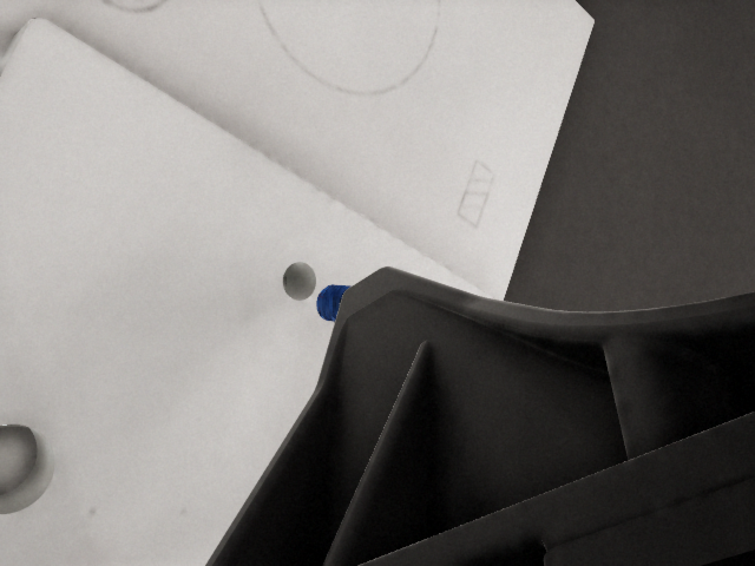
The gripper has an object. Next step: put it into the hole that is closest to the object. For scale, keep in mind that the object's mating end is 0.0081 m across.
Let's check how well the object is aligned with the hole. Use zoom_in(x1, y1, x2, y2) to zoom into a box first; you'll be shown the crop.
zoom_in(240, 200, 390, 350)
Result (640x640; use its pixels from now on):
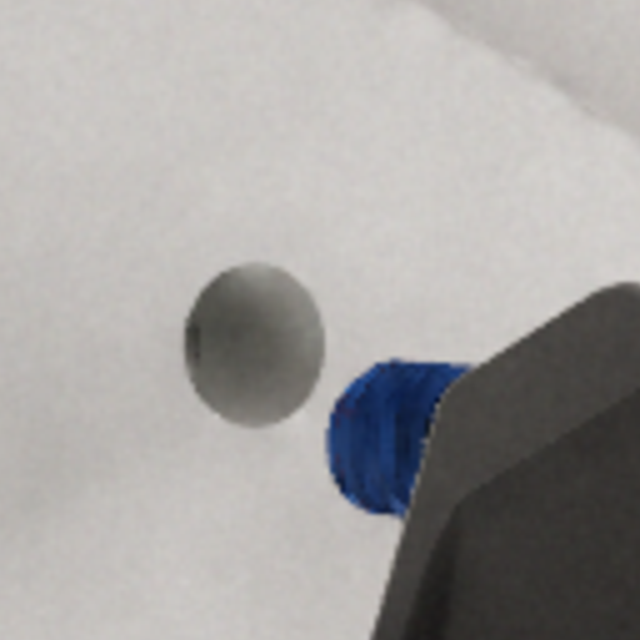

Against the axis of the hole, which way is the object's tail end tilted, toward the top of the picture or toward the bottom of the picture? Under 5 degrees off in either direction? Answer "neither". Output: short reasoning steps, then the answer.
Leading end at [388, 437]
10 mm back along its center line: [503, 449]
If it were straight, that would be at [498, 443]
The difference has a component of 6.1 px toward the bottom of the picture
At about 20.22 px/mm, that's 6.1 / 20.22 = 0.3 mm
Its tail end leans asin(0.3 / 10) = 2° that way, so its leading end points toward the top of the picture
Answer: neither

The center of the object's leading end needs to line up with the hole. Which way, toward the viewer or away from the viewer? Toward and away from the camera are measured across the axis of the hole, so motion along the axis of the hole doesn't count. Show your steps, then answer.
Leading end at [388, 437], hole at [256, 345]
Gap along the axis ≈ 15.2 mm
Pushed straight in, it lands at [238, 429]
Its miss has a component of 15.0 px toward the viewer
Scale that way ≈ 15.43 px/mm
Offset = 15.0 / 15.43 = 1.0 mm
Answer: Away

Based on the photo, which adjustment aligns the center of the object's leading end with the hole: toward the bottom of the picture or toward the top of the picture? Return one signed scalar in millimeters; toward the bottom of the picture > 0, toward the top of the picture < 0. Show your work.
Leading end at [388, 437], hole at [256, 345]
Gap along the axis ≈ 15.2 mm
Pushed straight in, it lands at [238, 429]
Its miss has a component of 84.7 px toward the bottom of the picture
Scale that way ≈ 18.01 px/mm
Offset = 84.7 / 18.01 = 4.7 mm
Answer: -4.7

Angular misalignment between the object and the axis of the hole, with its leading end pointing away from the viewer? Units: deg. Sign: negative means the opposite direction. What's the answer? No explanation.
-2

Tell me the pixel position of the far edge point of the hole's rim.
[325, 348]

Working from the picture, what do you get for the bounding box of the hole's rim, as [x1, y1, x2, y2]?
[186, 264, 325, 425]

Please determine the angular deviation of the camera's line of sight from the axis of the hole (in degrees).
31 degrees
